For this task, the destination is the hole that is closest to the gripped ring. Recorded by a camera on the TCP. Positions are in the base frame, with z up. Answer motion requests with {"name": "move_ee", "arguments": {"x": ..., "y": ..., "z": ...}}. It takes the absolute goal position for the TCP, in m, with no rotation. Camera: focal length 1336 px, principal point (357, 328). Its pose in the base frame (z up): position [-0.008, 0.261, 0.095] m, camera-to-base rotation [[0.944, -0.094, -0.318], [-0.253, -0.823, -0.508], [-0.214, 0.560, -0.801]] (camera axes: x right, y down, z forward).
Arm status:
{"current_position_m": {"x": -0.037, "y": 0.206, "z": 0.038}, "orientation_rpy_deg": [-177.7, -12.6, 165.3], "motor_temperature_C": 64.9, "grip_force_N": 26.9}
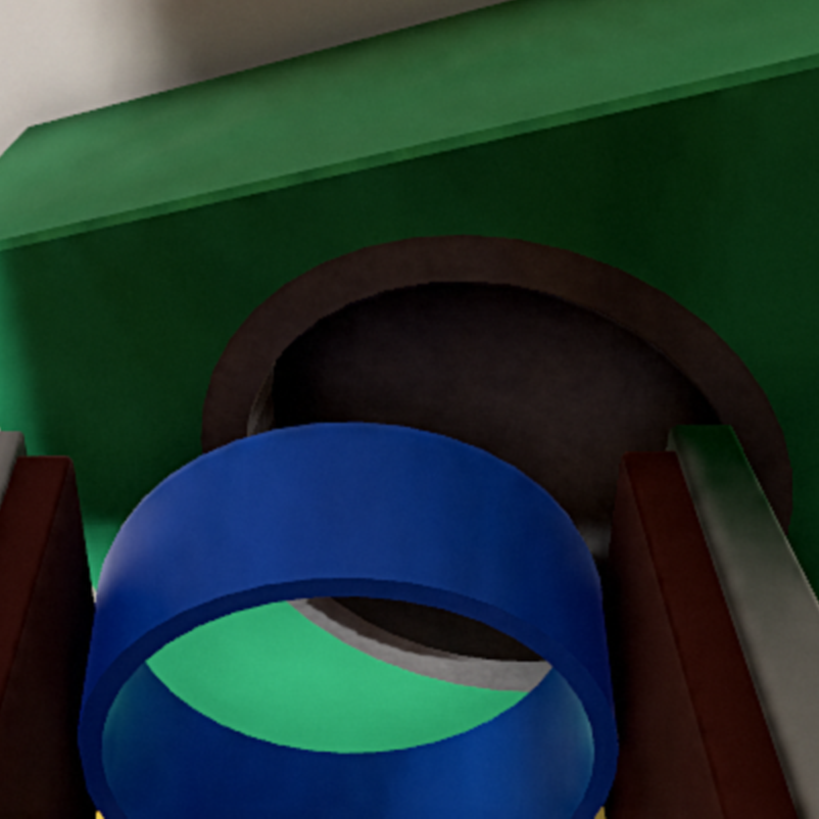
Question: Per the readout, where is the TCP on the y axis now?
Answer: 0.206
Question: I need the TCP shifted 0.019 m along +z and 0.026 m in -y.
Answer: {"name": "move_ee", "arguments": {"x": -0.037, "y": 0.180, "z": 0.057}}
